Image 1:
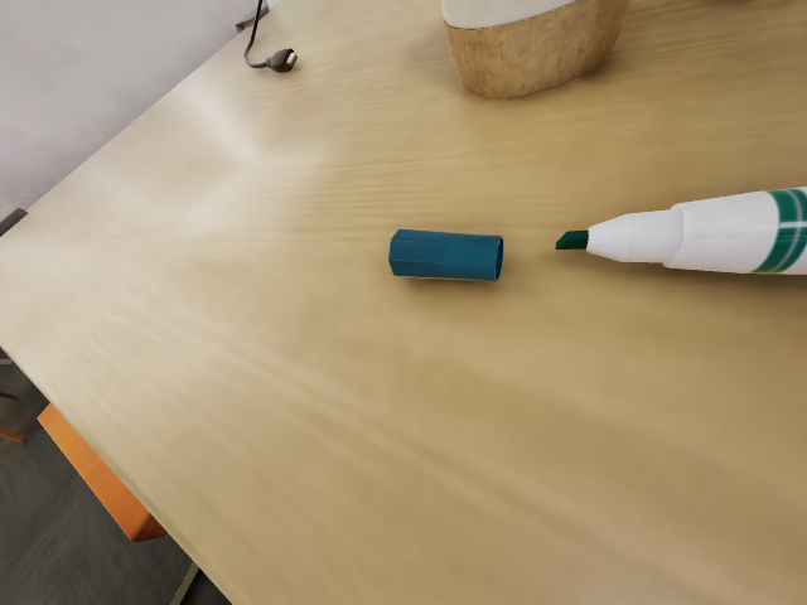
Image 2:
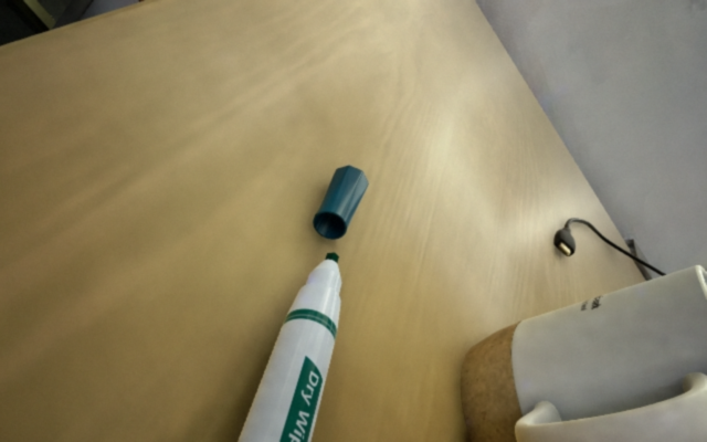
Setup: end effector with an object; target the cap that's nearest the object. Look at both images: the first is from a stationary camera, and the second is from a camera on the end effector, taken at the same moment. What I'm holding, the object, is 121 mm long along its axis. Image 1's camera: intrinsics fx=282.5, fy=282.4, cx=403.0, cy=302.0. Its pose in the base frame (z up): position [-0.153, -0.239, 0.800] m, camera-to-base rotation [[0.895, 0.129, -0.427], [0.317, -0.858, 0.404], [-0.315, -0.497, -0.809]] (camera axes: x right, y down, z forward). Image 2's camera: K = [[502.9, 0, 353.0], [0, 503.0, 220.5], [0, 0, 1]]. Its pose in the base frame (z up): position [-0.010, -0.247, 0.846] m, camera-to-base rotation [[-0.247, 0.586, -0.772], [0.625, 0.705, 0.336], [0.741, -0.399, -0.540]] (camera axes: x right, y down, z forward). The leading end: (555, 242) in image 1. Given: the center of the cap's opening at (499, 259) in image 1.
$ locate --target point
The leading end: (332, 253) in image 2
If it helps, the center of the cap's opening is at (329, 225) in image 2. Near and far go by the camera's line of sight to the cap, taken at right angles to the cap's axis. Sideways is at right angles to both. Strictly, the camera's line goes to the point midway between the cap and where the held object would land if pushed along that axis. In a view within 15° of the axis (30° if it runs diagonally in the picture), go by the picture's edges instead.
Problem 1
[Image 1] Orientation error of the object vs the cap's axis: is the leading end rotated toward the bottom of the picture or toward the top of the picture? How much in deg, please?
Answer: down, 4°
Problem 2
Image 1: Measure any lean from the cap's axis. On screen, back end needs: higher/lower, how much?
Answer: Lower, 4°
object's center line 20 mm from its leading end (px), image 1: (645, 239)
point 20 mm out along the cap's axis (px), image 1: (574, 263)
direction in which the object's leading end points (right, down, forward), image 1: [-0.89, -0.06, 0.45]
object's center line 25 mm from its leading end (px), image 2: (317, 300)
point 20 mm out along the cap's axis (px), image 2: (315, 256)
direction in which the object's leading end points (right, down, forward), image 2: [0.17, -0.60, 0.78]
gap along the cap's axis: 14.7 mm
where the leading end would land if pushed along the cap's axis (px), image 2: (341, 230)
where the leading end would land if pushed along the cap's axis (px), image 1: (501, 241)
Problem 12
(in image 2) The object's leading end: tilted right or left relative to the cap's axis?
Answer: left
